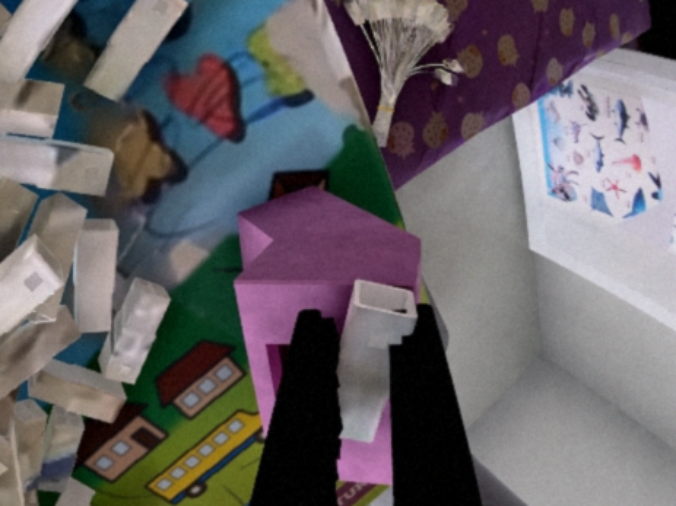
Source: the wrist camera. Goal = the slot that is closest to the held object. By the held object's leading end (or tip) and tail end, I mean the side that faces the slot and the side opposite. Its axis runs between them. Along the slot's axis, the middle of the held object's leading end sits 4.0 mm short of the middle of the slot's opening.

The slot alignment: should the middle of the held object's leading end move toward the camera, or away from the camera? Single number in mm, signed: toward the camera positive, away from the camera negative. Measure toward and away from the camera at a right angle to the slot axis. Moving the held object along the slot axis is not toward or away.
-20.6
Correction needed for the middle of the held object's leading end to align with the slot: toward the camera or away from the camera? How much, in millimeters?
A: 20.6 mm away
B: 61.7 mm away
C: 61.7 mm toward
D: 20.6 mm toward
A
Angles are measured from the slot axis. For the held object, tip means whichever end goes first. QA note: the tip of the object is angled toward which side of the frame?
Left
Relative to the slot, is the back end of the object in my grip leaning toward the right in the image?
Yes
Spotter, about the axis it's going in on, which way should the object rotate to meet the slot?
Counterclockwise
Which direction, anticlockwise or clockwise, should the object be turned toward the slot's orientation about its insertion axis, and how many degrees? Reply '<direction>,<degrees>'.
anticlockwise,16
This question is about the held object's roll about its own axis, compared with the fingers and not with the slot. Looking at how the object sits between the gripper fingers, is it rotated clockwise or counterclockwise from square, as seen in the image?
Clockwise
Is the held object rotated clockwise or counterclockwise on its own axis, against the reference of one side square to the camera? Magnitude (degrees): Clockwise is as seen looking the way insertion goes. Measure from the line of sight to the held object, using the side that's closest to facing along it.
13° clockwise
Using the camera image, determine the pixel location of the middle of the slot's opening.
(306, 406)
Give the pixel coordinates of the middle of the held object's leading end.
(366, 350)
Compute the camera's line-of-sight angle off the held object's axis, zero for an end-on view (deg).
32
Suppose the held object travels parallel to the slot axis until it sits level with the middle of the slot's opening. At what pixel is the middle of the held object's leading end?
(369, 338)
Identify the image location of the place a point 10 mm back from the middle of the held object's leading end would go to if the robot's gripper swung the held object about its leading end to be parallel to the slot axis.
(356, 383)
